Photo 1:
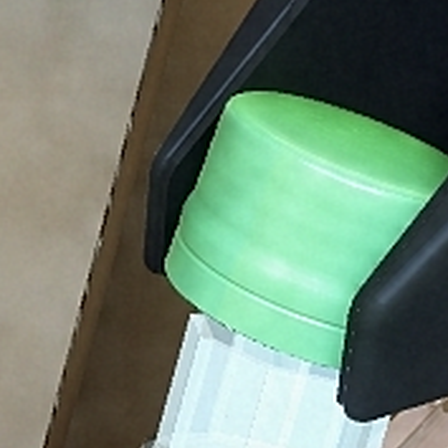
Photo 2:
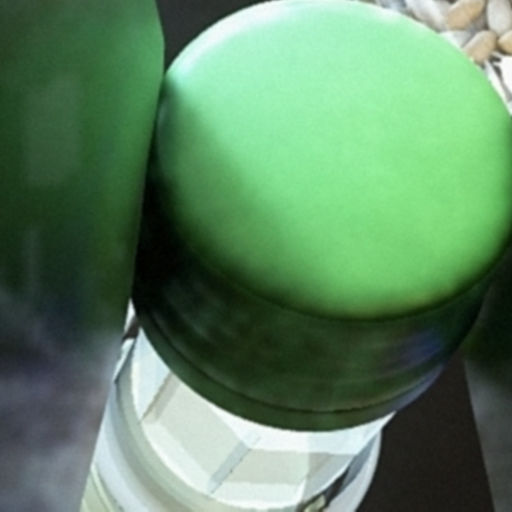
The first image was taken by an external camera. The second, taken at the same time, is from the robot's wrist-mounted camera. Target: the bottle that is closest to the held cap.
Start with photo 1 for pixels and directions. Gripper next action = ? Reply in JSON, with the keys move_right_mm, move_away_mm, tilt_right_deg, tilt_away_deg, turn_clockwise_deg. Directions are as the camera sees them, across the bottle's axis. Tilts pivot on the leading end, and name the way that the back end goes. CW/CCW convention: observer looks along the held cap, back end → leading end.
{"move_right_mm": 0.7, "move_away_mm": 3.0, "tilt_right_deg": -5, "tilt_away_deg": 6, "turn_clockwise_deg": 0}
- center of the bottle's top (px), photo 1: (294, 347)
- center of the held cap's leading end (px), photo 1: (298, 309)
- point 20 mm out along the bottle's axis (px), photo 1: (353, 142)
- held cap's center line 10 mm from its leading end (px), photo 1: (336, 210)
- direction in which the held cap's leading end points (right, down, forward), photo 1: [-0.35, 0.89, 0.28]
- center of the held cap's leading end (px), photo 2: (298, 262)
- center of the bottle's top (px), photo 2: (297, 322)
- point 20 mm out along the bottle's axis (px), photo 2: (388, 200)
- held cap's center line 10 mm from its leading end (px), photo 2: (323, 194)
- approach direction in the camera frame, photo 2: [-0.27, 0.57, 0.78]
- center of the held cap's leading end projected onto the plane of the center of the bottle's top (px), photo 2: (282, 285)
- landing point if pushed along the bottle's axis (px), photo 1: (285, 353)
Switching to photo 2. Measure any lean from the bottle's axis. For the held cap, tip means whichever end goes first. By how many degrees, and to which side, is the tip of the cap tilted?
7° to the right
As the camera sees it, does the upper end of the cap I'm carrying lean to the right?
No
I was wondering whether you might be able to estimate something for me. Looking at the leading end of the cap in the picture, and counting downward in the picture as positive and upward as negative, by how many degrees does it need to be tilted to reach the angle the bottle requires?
-2°
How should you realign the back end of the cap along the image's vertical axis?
Tilt it down
